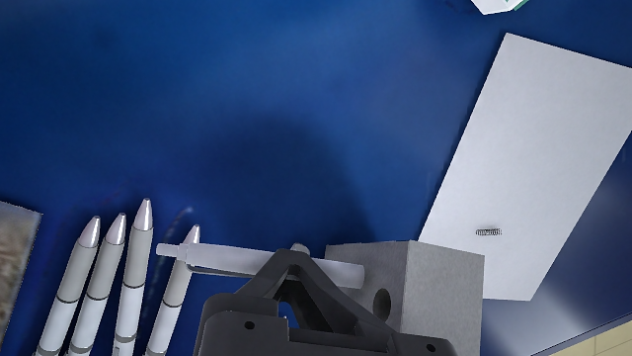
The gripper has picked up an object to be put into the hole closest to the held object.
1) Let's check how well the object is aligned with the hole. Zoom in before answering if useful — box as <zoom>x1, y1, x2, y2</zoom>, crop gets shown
<zoom>330, 216, 470, 356</zoom>
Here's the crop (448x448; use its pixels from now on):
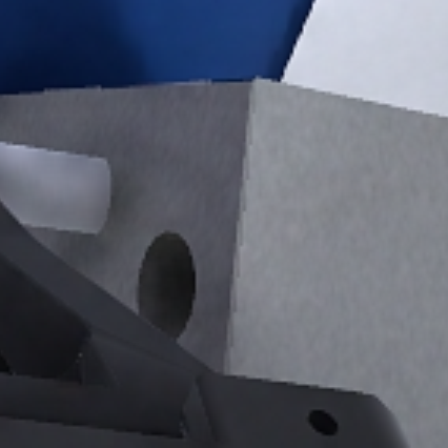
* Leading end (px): x=98, y=195
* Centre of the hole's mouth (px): x=165, y=288
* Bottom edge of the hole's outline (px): x=159, y=345
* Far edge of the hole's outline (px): x=137, y=282
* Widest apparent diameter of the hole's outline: 114 px
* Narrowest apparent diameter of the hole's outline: 58 px
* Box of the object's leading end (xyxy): [86, 158, 111, 233]
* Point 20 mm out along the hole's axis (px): x=37, y=269
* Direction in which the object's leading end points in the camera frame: [0.97, 0.17, 0.19]
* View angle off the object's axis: 71°
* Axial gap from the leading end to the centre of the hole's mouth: 1.9 mm
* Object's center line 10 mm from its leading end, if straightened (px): x=40, y=186
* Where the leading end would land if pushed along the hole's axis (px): x=109, y=197

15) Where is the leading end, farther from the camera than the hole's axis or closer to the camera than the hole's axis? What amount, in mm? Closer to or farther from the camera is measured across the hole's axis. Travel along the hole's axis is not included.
Farther, 18.8 mm

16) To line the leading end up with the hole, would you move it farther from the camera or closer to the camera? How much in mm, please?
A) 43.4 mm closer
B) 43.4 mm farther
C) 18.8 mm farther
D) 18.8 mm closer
D

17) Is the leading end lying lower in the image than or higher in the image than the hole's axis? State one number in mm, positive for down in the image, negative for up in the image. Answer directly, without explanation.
-11.5

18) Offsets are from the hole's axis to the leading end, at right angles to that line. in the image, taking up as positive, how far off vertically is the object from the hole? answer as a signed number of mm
+11.5 mm

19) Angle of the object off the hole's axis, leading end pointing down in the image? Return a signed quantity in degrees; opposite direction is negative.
-1

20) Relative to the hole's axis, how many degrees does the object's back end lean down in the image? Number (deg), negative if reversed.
1

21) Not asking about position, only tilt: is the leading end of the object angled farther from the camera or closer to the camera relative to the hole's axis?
Closer

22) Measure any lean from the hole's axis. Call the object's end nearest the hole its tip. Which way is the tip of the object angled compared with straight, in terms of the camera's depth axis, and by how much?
Toward the camera, 10°
